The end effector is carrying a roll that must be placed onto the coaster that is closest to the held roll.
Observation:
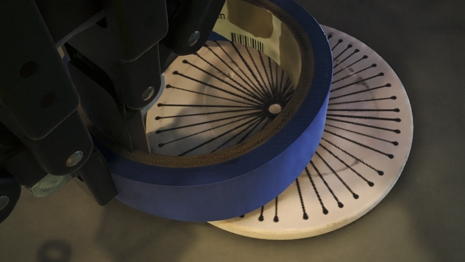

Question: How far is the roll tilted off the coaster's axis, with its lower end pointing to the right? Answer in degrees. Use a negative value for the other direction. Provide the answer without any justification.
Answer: 0

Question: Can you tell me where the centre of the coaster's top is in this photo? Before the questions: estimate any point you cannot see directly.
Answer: (276, 107)

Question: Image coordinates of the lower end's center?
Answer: (201, 108)

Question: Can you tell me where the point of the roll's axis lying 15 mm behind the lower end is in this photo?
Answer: (195, 82)

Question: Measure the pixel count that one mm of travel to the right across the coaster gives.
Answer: 2.5

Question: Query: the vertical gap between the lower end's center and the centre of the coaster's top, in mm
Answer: 5.6 mm

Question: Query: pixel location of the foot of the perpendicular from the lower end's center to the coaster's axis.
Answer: (276, 99)

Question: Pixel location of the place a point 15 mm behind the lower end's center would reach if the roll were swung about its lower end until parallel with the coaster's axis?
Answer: (195, 82)

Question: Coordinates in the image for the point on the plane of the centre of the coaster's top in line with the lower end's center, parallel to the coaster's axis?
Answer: (203, 116)
